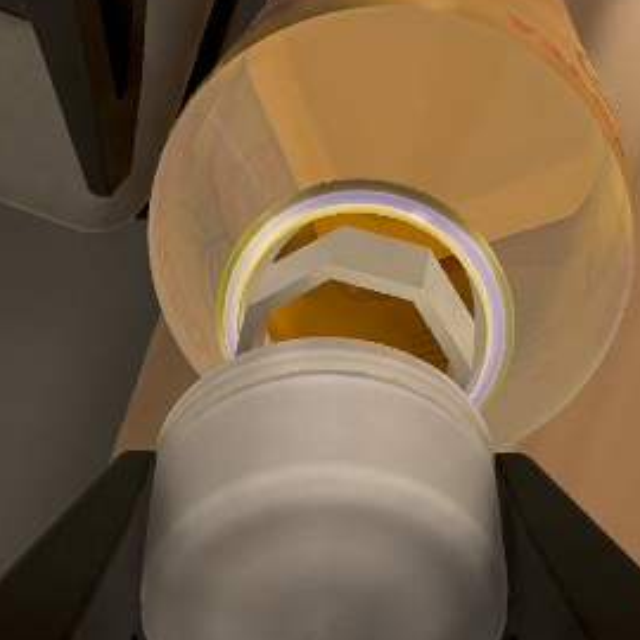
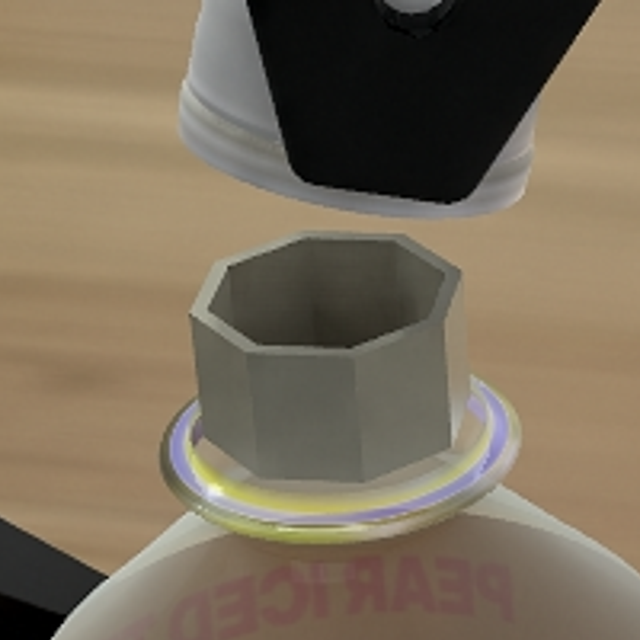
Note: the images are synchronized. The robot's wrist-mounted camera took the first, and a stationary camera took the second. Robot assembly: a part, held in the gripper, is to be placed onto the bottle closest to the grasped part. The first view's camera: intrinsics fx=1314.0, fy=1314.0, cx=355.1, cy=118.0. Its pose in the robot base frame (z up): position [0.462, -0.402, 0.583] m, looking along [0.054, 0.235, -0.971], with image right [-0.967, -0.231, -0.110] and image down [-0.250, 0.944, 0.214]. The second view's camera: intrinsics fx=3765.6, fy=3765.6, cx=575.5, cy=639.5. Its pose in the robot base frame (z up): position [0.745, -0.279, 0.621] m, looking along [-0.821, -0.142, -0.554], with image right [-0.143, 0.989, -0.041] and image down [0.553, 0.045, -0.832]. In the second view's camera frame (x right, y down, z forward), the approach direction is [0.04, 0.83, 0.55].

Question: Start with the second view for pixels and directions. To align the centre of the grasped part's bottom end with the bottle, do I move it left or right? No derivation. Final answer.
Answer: Left
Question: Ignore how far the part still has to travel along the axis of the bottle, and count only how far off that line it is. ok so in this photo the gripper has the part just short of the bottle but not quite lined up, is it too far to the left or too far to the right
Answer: too far to the right
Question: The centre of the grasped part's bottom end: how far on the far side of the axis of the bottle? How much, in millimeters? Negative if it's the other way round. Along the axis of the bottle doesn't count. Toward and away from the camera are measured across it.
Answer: -0.5
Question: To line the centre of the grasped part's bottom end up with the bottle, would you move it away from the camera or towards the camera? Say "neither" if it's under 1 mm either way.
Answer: neither
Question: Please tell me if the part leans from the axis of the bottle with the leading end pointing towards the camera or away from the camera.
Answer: Towards
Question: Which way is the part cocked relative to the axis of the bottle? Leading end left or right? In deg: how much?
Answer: Left, 14.1°
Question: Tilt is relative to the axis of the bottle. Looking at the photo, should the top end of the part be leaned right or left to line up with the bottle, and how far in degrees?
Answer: Left, 14.1°
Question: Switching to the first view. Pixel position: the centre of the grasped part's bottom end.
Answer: (324, 477)
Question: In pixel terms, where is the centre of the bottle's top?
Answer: (347, 382)
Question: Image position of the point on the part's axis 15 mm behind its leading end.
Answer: (324, 611)
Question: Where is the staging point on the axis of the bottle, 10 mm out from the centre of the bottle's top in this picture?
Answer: (334, 428)
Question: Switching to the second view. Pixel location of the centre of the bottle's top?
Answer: (327, 291)
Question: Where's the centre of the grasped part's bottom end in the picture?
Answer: (352, 155)
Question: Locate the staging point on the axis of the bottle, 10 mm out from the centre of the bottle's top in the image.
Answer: (317, 188)
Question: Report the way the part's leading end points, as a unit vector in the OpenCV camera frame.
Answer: [-0.19, 0.89, 0.41]
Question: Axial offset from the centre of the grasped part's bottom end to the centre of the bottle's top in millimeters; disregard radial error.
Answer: 13.1 mm
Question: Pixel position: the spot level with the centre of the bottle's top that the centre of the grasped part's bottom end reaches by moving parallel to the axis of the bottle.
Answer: (363, 291)
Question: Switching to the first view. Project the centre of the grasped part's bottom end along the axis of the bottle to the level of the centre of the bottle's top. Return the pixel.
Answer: (342, 412)
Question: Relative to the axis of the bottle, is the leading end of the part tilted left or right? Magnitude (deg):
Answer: Left, 10.8°
